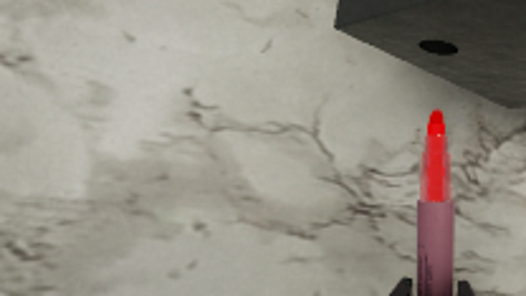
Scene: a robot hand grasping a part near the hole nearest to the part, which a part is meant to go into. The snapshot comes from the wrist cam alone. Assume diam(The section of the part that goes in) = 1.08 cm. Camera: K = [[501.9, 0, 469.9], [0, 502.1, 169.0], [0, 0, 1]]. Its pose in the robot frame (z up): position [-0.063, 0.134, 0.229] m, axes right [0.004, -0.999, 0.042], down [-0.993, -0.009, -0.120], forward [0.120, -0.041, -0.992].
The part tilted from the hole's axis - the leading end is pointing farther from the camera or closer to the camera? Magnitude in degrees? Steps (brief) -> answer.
If it were straight, the part would be seen about 77° from end-on
It's seen about 86° from end-on
Its rear end leans 86 - 77 = 9° farther from the camera, so its leading end points closer to the camera
=> 9 degrees closer
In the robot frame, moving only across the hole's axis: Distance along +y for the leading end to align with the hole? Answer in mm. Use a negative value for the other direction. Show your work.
Move right ≈ -1.8 mm, along [-0.12, -0.99, -0.06]
Move farther from the camera ≈ -0.1 mm, along [0.01, 0.06, -1.00]
y: -1.8 × -0.99 + -0.1 × 0.06 = 1.8 mm
=> 1.8
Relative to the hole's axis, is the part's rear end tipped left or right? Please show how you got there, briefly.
Leading end at (436, 109)
50 mm back along its center line: (435, 283)
If it were straight, that would be at (412, 287)
The difference has a component of 22.6 px right
At about 3.57 px/mm, that's 22.6 / 3.57 = 6.3 mm
Its rear end leans asin(6.3 / 50) = 7° that way, so its leading end points left
=> right
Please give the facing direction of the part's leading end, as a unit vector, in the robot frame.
[0.99, 0.00, 0.16]
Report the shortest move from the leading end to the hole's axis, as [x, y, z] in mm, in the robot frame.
[0.2, 1.8, 0.2]
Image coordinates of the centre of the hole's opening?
(438, 47)
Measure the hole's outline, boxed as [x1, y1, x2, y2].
[418, 39, 458, 55]
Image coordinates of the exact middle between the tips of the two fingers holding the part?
(434, 272)
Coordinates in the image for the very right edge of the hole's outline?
(458, 50)
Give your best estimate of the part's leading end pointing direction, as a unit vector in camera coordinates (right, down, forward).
[0.01, -1.00, -0.04]
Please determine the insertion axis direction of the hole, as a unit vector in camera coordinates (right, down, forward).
[0.12, -0.98, 0.12]
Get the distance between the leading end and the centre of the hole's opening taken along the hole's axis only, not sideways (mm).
18.1
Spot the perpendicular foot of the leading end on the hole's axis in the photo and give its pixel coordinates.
(430, 108)
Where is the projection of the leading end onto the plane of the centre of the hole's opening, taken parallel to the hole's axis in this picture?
(444, 48)
